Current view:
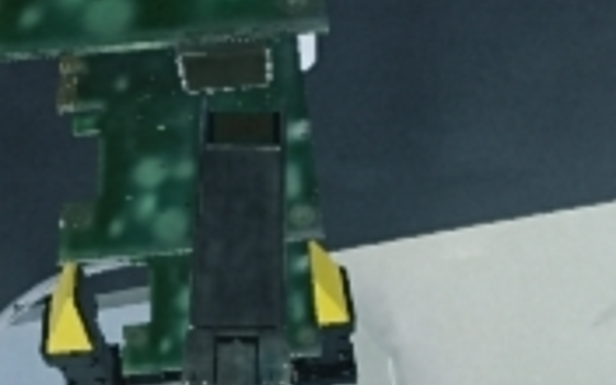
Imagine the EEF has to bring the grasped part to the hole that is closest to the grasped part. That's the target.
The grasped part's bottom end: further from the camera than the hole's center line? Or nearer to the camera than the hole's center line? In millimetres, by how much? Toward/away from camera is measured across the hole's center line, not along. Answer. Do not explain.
Further, 0.2 mm
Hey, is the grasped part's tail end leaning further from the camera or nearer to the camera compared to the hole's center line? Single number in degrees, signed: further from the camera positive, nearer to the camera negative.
0.4
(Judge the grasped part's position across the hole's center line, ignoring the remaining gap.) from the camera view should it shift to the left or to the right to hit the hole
to the left
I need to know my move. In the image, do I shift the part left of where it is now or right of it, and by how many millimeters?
Left of it, 2.7 mm
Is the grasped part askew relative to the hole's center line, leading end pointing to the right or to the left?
Right
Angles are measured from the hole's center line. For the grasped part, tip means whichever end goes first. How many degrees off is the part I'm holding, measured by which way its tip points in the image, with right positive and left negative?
5.0°
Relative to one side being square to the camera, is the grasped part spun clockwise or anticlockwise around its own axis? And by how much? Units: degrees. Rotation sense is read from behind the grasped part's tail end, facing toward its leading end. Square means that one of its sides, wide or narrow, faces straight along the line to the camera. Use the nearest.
Anticlockwise, 2.0 deg
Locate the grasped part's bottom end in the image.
[244, 107]
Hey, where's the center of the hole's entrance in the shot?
[225, 70]
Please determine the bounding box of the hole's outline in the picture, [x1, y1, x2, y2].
[180, 48, 268, 91]
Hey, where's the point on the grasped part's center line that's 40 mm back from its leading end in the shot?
[237, 341]
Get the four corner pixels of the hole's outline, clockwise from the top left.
[180, 55], [265, 48], [268, 84], [187, 91]
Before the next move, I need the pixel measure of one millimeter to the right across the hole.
5.9
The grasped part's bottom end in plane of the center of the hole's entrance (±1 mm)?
No
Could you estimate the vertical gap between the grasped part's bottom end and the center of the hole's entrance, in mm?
7.9 mm
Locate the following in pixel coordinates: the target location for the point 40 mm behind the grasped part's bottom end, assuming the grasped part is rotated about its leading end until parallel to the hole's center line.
[262, 339]
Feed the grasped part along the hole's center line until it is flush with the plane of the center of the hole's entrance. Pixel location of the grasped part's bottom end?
[241, 70]
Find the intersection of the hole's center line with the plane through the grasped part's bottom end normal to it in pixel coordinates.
[227, 108]
